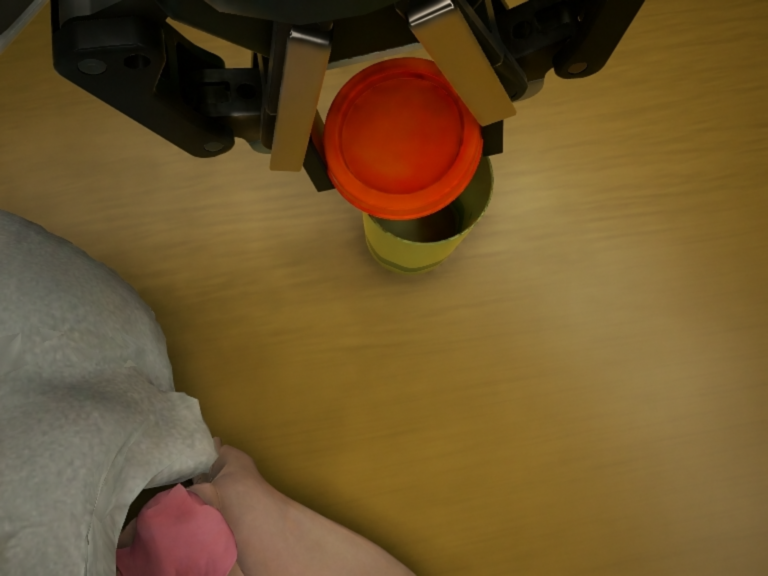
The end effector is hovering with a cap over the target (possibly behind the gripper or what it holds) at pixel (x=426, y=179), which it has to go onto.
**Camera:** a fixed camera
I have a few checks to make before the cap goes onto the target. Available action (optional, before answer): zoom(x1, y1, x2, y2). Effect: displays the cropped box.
zoom(260, 40, 560, 340)
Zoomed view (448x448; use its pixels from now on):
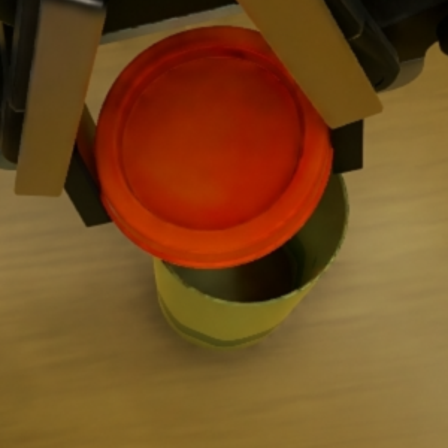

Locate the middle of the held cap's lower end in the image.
(214, 149)

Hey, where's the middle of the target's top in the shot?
(248, 208)

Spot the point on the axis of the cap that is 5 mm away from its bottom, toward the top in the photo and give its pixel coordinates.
(212, 140)

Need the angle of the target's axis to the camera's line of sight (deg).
25

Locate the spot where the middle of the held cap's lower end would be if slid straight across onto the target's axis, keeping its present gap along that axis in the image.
(250, 185)

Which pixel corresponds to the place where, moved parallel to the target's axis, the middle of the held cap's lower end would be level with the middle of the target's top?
(213, 173)

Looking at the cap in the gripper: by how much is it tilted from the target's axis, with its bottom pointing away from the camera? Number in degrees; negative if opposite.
6

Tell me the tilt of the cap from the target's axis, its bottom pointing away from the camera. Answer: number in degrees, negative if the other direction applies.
6

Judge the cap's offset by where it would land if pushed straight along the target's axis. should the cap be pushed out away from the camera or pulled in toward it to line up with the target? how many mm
pulled in toward the camera, 7.9 mm

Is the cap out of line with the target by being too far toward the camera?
No

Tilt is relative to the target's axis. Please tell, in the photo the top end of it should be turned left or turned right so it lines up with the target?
right

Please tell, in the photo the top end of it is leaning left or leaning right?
left
